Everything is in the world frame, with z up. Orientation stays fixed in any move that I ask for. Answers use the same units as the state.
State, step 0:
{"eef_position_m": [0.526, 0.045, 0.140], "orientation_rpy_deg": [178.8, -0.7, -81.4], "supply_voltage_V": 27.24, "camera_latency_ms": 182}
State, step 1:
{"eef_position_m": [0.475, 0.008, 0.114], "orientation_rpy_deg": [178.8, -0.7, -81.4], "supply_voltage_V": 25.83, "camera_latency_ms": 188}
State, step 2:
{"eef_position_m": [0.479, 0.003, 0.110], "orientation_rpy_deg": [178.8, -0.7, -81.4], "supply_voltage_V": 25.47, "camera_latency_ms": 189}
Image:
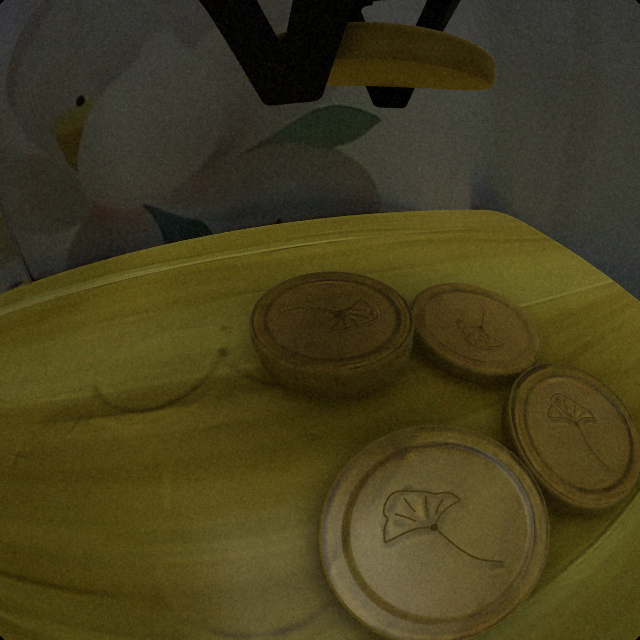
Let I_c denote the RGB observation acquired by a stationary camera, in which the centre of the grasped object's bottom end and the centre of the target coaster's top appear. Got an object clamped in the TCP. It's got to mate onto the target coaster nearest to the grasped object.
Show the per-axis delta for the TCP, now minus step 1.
[0.004, -0.005, -0.004]
